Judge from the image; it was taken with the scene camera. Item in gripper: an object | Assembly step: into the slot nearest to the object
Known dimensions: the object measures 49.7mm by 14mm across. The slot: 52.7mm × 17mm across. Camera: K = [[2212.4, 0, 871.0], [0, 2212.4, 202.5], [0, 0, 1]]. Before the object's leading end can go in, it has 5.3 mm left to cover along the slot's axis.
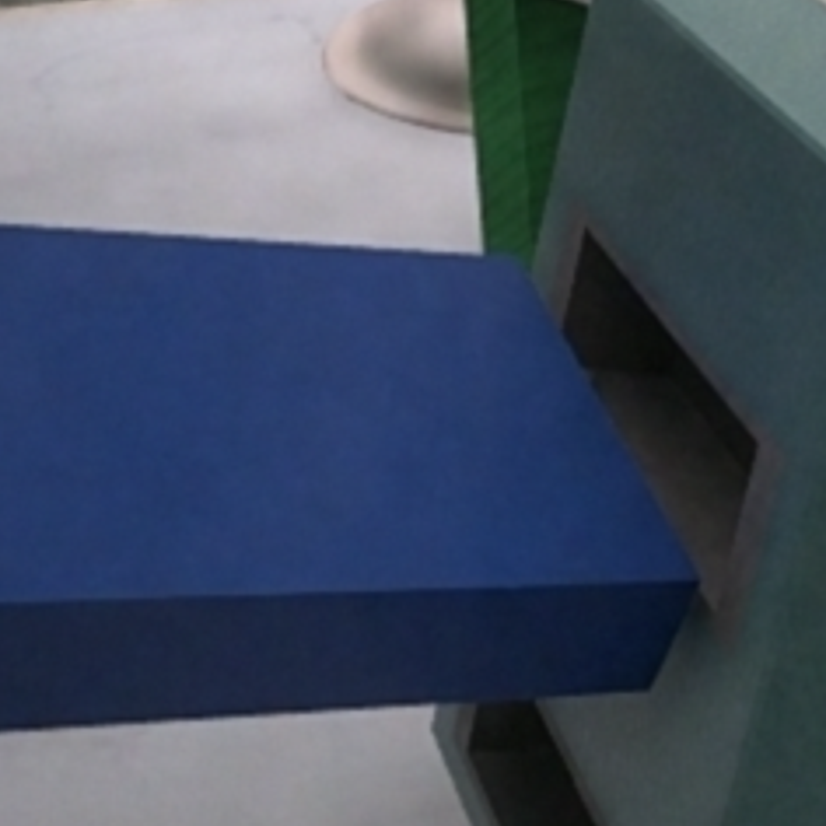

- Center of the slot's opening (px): (644, 401)
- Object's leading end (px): (581, 459)
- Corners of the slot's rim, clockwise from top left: (585, 225), (759, 443), (715, 613), (552, 368)
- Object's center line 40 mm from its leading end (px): (177, 457)
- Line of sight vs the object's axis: 61.7°
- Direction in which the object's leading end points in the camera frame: [0.81, 0.07, 0.58]
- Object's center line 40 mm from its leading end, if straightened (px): (162, 439)
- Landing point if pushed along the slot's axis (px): (631, 462)

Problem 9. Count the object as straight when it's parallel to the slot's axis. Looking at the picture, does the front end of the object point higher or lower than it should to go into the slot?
higher

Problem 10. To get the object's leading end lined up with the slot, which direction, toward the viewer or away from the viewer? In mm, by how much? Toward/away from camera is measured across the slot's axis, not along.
Toward, 2.3 mm

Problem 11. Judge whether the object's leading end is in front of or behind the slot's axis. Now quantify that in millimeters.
Behind, 2.3 mm

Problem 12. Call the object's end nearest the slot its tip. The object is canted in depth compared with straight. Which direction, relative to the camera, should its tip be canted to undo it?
Toward the camera

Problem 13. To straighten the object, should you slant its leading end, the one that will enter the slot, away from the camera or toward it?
toward

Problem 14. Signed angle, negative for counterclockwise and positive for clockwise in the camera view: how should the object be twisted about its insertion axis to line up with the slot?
-13.2°

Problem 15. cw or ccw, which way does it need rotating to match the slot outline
ccw
